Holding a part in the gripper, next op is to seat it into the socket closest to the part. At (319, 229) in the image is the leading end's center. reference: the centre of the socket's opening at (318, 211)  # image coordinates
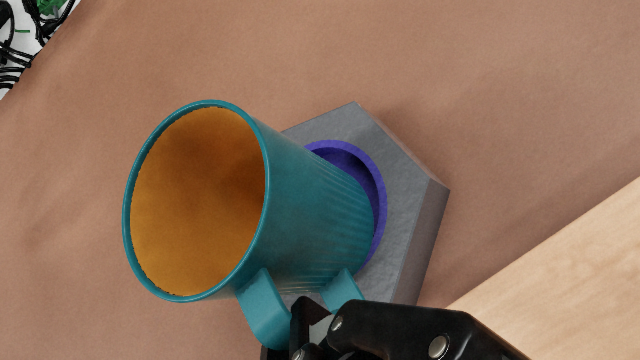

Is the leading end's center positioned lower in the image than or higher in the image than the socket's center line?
Lower
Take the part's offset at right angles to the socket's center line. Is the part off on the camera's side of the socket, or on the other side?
the camera's side
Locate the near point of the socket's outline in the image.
(376, 227)
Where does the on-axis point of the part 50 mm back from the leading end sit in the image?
(262, 215)
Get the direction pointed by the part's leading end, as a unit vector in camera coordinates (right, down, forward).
[0.53, 0.21, 0.82]
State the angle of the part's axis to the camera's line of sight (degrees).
33.2 degrees
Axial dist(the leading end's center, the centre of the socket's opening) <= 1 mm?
Yes
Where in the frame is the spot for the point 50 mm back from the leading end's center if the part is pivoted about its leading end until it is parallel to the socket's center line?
(262, 214)
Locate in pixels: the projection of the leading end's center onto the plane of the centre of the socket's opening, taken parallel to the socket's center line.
(319, 229)
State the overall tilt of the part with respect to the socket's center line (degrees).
0.4 degrees
